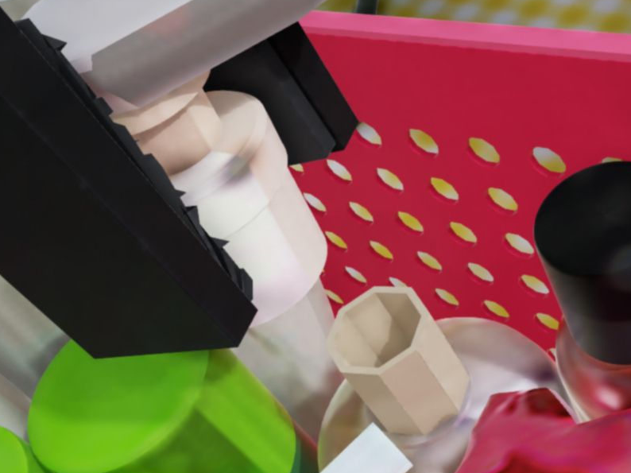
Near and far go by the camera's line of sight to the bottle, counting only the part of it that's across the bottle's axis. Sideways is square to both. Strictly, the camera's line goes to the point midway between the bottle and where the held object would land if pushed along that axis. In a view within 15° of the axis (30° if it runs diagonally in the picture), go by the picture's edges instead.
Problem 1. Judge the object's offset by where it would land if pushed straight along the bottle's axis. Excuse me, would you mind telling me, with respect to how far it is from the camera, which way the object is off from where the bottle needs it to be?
Too near the camera

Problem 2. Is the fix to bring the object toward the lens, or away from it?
Away from the lens, 1 mm.

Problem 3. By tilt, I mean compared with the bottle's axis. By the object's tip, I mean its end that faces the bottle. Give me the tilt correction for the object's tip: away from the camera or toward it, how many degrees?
Away from the camera, 3.5°

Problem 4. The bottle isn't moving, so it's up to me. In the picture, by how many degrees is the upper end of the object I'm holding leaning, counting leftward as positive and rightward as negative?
-3.5°

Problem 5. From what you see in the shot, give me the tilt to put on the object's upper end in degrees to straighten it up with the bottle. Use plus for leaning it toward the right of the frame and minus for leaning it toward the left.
-3.5°

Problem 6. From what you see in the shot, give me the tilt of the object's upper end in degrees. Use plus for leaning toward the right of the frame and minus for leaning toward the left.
3.5°

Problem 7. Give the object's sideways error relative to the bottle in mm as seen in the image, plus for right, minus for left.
-10 mm

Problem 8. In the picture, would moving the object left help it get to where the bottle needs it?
No
